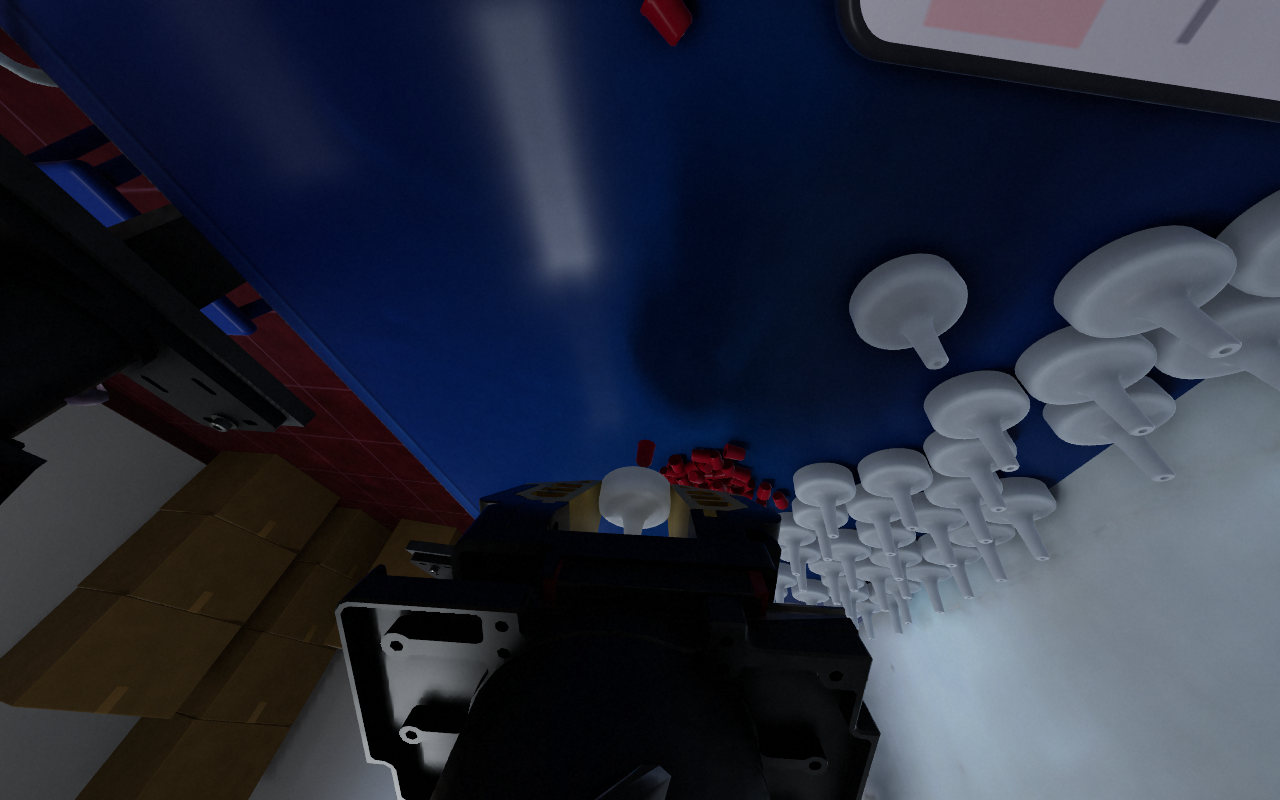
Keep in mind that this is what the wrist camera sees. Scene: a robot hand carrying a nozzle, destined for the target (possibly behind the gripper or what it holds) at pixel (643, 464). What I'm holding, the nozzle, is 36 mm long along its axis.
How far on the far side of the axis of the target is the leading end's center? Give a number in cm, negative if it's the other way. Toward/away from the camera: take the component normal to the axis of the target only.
0.96

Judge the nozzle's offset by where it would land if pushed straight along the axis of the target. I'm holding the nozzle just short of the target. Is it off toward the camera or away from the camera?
It's off away from the camera.

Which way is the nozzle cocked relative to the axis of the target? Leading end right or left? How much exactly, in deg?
Left, 5°

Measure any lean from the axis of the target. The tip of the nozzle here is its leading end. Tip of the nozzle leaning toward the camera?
No

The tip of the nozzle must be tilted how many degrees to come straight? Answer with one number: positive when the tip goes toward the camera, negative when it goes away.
+8°
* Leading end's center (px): (636, 489)
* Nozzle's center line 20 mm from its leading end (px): (632, 529)
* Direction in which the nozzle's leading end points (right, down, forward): [0.06, -0.65, 0.76]
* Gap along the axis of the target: 0.77 cm
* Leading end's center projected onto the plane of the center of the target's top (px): (638, 474)
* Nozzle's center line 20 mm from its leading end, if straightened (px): (628, 531)
